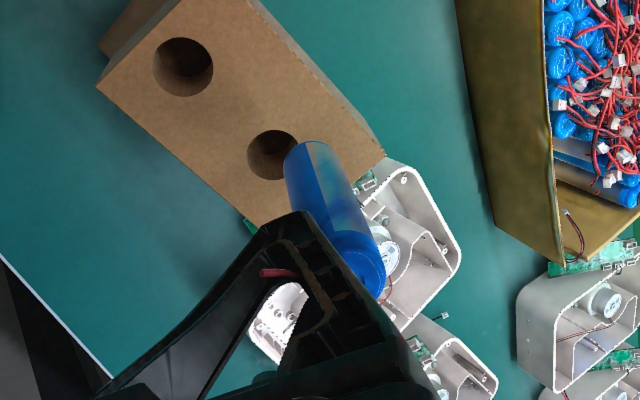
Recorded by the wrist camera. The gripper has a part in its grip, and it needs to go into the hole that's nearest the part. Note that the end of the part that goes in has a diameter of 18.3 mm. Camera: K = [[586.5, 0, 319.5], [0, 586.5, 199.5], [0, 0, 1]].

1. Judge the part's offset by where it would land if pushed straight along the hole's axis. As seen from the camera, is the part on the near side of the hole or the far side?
near
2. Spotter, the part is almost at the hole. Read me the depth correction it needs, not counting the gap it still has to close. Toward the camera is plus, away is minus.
-4.6 mm
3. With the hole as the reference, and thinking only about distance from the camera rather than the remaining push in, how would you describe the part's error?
Closer to the camera than the target
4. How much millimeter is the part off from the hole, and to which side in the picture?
11.2 mm to the right
